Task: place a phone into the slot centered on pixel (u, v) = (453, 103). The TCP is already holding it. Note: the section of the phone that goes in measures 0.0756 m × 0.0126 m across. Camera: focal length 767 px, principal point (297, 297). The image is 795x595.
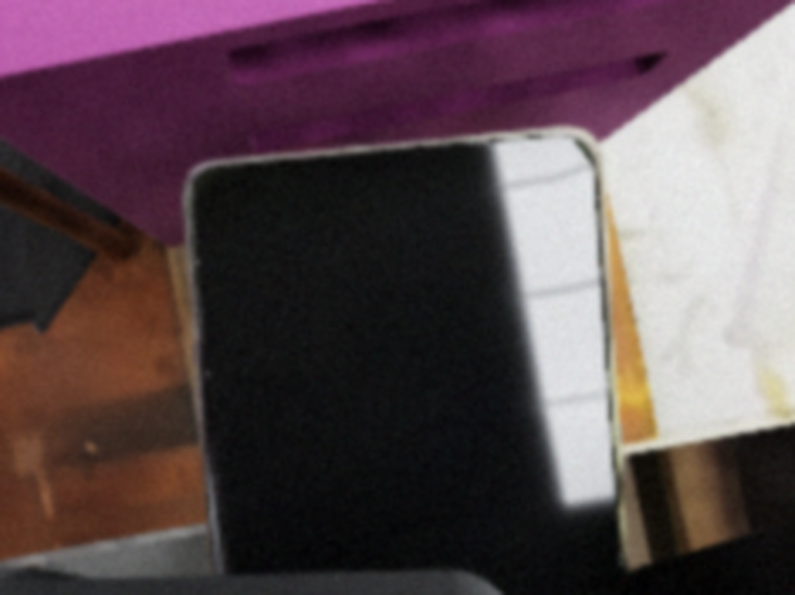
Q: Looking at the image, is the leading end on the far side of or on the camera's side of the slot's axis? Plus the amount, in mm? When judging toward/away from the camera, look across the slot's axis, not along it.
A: Hard to tell from this view: somewhere between 6.0 mm to the camera's side and 4.0 mm to the far side. A closer look or another angle would help.
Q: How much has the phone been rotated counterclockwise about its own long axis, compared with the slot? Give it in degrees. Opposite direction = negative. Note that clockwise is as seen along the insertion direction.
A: 7
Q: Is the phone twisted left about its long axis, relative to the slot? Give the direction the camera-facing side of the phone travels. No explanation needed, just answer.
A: yes
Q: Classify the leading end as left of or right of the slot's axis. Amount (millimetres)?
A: left, 14.5 mm
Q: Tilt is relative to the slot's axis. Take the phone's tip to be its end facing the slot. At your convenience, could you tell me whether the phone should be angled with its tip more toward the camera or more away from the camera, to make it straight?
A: Away
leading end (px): (380, 145)
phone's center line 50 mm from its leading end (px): (401, 414)
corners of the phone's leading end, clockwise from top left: (187, 160), (586, 119), (571, 131), (203, 168)
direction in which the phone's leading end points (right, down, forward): [-0.08, -1.00, -0.03]
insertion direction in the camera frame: [-0.19, -0.98, 0.07]
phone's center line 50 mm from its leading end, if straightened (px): (435, 413)
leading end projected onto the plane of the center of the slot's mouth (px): (375, 116)
